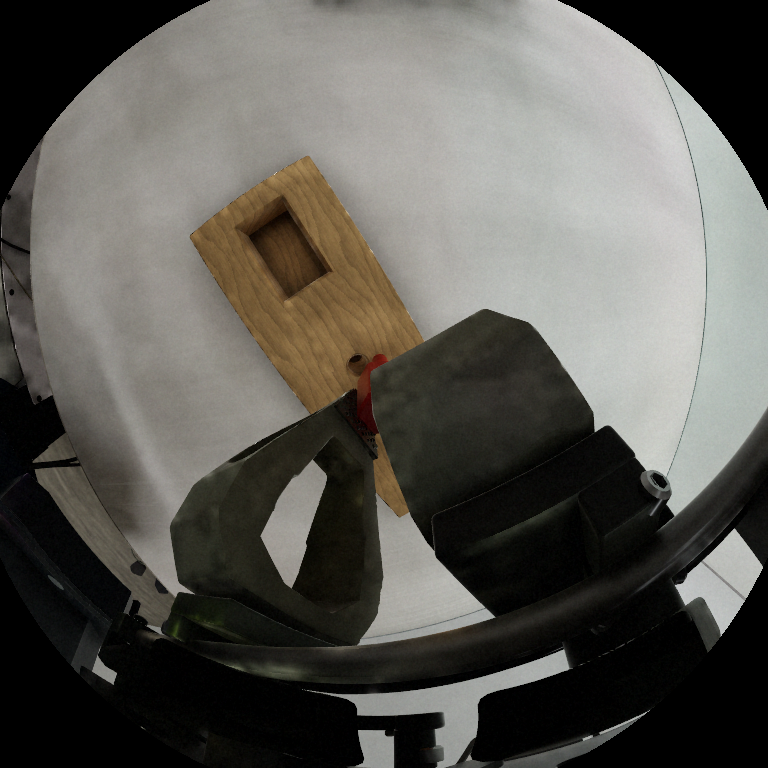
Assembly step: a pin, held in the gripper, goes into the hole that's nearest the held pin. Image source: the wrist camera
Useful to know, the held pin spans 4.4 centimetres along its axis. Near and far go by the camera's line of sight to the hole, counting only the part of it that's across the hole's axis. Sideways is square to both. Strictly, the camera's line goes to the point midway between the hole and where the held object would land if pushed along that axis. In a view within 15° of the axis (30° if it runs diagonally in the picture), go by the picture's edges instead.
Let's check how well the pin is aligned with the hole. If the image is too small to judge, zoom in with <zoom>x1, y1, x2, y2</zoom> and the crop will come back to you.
<zoom>320, 320, 430, 430</zoom>
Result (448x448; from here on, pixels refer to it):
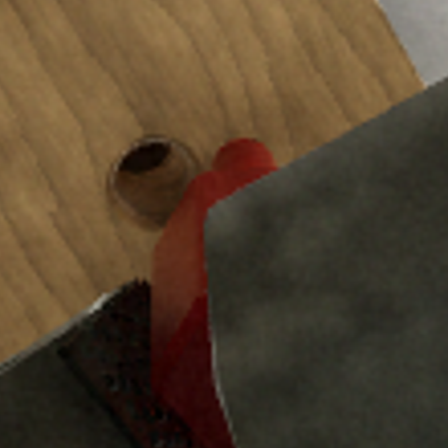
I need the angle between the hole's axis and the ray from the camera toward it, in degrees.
16
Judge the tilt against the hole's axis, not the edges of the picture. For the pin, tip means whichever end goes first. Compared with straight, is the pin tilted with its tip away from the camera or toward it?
It's tilted with its tip toward the camera.
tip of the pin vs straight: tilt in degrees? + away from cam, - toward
-7°
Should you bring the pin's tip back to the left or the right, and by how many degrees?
The left, 11°
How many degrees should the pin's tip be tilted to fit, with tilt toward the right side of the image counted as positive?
-11°
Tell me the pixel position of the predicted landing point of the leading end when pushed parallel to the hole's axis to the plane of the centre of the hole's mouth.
(238, 146)
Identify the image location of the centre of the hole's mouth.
(155, 184)
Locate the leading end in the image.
(240, 149)
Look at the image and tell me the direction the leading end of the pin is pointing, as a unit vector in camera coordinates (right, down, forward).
[-0.07, -0.49, 0.87]
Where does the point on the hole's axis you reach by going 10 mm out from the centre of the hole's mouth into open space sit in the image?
(166, 208)
